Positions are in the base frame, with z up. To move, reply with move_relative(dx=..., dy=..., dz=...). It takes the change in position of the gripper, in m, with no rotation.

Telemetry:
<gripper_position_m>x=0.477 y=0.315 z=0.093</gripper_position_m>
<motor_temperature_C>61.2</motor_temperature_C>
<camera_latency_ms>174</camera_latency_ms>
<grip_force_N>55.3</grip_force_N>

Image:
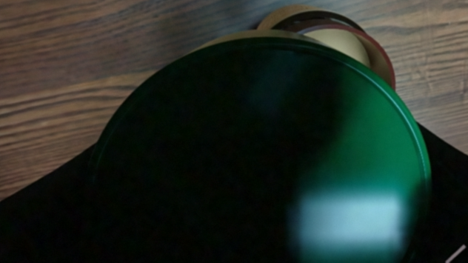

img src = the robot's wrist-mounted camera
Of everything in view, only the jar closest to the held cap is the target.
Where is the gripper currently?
x=0.477 y=0.315 z=0.093
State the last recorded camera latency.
174 ms
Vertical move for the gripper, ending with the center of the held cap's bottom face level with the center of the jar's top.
move_relative(dx=0.000, dy=0.000, dz=-0.032)
